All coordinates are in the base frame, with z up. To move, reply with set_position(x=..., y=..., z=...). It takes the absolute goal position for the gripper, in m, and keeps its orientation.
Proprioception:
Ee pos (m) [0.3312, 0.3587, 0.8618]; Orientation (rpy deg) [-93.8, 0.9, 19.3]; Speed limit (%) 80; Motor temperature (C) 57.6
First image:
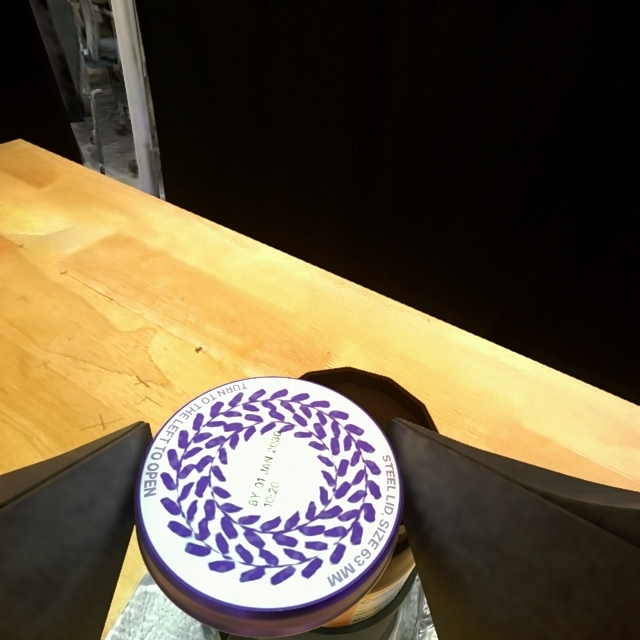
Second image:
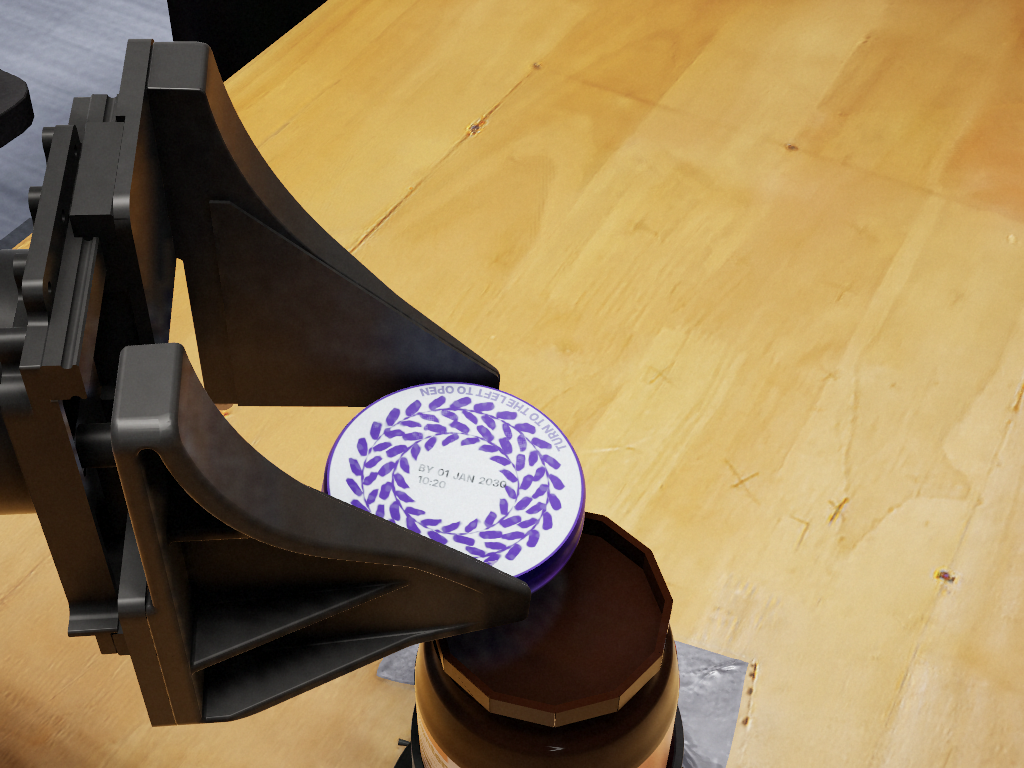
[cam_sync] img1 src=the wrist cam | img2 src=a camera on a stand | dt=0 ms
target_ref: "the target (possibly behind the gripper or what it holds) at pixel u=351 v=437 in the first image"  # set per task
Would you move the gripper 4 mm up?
set_position(x=0.3312, y=0.3587, z=0.8658)
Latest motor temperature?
57.6 C
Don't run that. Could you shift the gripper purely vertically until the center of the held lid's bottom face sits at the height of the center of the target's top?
set_position(x=0.3312, y=0.3587, z=0.8502)
